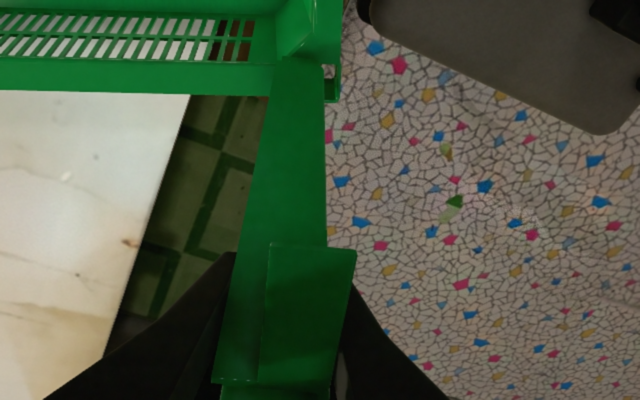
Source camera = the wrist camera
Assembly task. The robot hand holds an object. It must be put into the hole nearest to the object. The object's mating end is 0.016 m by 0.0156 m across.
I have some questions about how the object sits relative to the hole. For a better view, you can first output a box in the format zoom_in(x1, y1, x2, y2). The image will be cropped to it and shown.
zoom_in(230, 30, 370, 170)
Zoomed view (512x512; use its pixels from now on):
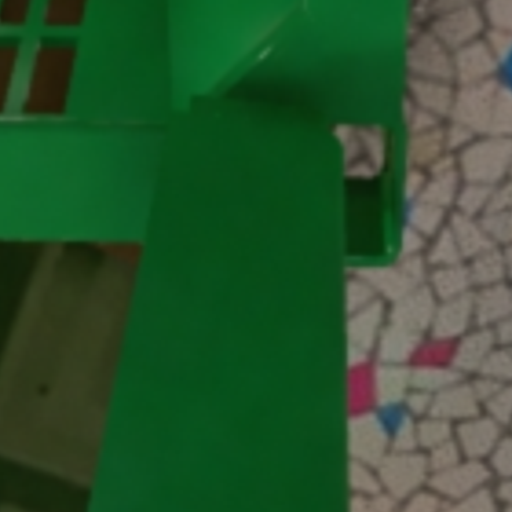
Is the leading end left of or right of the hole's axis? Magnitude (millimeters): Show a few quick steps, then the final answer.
Leading end at (253, 167), hole at (324, 191)
Gap along the axis ≈ 2.4 mm
Pushed straight in, it lands at (254, 159)
Its miss has a component of 70.5 px left
Scale that way ≈ 8.58 px/mm
Offset = 70.5 / 8.58 = 8.2 mm
Final answer: 8.2 mm left
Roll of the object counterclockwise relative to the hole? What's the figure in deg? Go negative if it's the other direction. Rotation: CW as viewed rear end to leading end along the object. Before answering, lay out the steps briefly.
Across its leading end, its midline runs from (186, 159) to (321, 175)
Matched to the hole, that would run from (185, 165) to (321, 169)
So it's rolled about 5° clockwise
Final answer: -5
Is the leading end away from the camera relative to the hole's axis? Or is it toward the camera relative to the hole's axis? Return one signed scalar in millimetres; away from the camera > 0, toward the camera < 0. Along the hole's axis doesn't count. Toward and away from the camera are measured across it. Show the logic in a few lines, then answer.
Leading end at (253, 167), hole at (324, 191)
Gap along the axis ≈ 2.4 mm
Pushed straight in, it lands at (254, 159)
Its miss has a component of 29.9 px toward the camera
Scale that way ≈ 8.21 px/mm
Offset = 29.9 / 8.21 = 3.6 mm
Final answer: -3.6
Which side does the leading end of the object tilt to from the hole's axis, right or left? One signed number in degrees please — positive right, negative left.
1
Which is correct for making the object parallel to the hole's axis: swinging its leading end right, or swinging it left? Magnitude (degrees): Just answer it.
1° left
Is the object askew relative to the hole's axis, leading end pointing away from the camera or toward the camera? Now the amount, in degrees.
1° away
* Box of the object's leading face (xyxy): [180, 93, 329, 239]
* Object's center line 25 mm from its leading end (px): (245, 252)
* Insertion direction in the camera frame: [-0.01, -0.56, 0.83]
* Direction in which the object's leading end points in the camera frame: [0.00, -0.55, 0.83]
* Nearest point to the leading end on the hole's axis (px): (324, 199)
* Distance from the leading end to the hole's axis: 9.0 mm
